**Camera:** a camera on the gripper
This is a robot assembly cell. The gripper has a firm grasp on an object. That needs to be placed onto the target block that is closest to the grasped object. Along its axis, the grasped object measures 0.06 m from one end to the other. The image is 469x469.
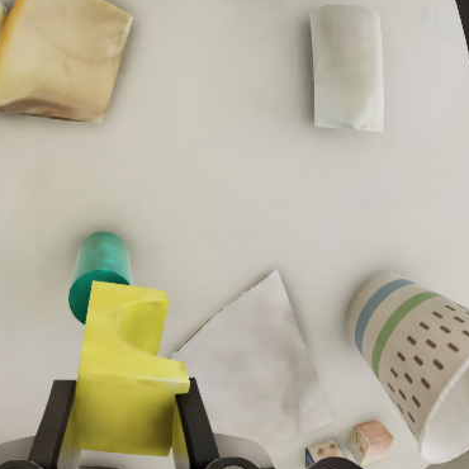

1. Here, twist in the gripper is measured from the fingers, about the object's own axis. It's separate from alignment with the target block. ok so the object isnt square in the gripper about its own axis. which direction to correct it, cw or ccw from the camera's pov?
ccw

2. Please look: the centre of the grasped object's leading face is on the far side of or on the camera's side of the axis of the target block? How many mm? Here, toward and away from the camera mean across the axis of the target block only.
3 mm to the far side

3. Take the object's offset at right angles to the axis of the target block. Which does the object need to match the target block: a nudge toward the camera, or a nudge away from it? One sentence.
It needs a nudge toward the camera.

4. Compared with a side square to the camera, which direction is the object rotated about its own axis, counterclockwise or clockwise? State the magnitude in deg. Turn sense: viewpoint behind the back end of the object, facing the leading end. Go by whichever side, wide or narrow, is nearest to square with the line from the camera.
9.5 degrees clockwise

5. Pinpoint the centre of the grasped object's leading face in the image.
[124, 317]

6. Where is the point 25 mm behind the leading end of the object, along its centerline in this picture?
[125, 351]

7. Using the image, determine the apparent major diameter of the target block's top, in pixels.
66

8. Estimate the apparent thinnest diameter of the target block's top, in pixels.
60

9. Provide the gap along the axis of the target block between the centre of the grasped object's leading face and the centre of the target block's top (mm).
9

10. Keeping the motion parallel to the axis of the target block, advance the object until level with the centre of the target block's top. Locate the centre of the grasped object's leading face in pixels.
[123, 307]
